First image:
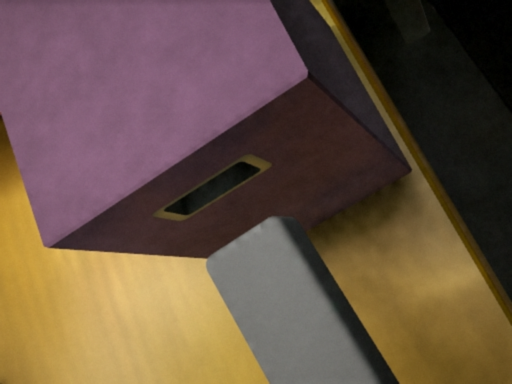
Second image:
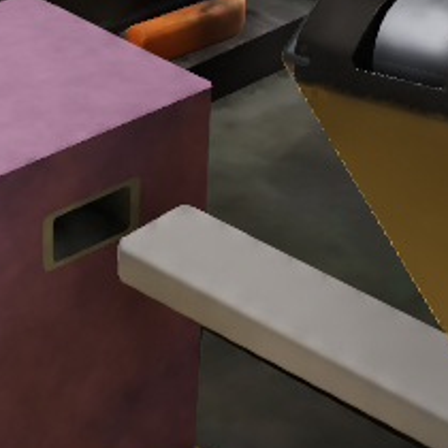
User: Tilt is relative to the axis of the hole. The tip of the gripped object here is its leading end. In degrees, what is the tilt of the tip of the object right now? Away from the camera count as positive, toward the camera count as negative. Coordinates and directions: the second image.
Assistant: -5°
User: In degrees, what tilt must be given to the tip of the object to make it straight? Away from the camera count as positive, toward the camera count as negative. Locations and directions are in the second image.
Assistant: +5°
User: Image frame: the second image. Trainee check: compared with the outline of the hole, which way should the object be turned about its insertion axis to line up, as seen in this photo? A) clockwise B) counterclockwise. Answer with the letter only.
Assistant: A
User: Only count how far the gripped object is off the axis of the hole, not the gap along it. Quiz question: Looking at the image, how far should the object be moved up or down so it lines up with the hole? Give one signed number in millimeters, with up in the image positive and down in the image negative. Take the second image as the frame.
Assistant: -2.3 mm
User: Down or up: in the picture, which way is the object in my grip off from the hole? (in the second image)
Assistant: up
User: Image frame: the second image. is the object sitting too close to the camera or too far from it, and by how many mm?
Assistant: too far from the camera, 1.2 mm
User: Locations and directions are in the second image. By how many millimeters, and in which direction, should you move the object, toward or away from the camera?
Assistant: 1.2 mm toward the camera
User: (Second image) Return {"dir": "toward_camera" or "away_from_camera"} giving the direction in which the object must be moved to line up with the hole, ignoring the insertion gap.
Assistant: {"dir": "toward_camera"}
